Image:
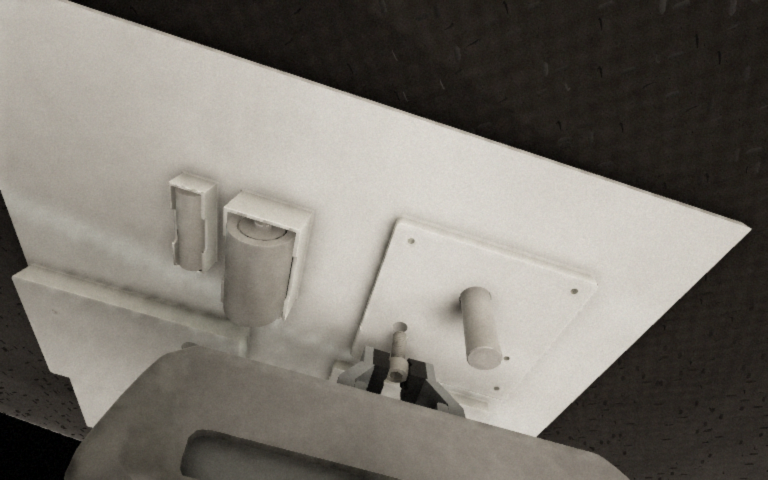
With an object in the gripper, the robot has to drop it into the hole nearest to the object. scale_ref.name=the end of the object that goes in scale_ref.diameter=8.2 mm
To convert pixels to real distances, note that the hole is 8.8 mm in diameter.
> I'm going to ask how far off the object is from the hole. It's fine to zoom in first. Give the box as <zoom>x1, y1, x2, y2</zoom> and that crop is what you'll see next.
<zoom>370, 290, 470, 390</zoom>
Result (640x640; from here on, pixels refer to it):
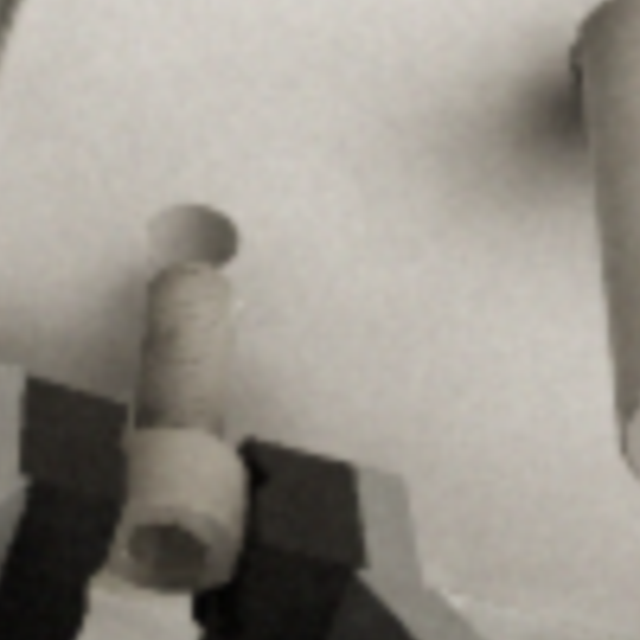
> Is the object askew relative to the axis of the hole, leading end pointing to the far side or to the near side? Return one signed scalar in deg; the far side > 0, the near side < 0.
-1.6
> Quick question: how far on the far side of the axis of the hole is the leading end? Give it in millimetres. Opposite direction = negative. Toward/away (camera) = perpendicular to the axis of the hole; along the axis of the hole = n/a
3.9
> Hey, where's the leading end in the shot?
(192, 291)
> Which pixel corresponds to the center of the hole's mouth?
(192, 239)
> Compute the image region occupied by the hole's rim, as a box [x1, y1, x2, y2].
[146, 205, 238, 272]
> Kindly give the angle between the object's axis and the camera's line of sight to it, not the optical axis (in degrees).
49.1°
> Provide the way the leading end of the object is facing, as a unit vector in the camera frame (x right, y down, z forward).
[0.11, -0.55, 0.83]
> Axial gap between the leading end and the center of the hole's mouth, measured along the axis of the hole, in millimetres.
2.9 mm
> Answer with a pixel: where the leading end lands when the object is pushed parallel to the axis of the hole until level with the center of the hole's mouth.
(194, 268)
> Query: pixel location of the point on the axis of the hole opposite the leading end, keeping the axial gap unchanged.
(189, 261)
